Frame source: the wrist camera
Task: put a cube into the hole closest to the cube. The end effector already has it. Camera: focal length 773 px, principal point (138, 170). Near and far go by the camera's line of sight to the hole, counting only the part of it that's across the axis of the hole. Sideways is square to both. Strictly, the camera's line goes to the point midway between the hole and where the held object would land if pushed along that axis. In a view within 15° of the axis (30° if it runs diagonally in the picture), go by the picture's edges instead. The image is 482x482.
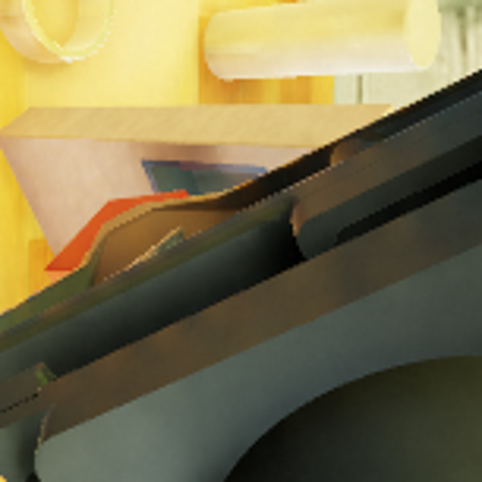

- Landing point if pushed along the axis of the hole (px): (199, 211)
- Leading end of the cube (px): (174, 237)

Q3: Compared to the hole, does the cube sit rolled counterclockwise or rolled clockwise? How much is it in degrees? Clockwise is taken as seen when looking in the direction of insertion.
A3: Counterclockwise, 12 degrees

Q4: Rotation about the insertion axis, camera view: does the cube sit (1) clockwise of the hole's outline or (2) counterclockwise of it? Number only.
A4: 2

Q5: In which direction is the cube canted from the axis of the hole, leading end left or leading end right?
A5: Left

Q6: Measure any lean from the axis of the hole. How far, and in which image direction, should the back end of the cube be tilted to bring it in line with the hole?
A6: 3° to the left

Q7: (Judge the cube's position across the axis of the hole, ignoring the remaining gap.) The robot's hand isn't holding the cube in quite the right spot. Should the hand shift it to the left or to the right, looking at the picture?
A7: It should shift it to the right.
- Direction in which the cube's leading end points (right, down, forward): [0.58, -0.61, 0.54]
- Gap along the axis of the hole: 11.5 mm

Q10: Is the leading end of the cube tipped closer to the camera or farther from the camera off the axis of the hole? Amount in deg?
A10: Closer, 3 degrees

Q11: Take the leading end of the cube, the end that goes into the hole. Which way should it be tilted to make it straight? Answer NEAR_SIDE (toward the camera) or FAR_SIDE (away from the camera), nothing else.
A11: FAR_SIDE

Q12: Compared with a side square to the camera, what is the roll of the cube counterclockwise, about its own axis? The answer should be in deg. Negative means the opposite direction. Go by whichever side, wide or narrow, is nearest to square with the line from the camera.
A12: -28
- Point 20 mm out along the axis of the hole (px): (177, 270)
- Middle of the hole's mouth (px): (221, 222)
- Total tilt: 4 degrees
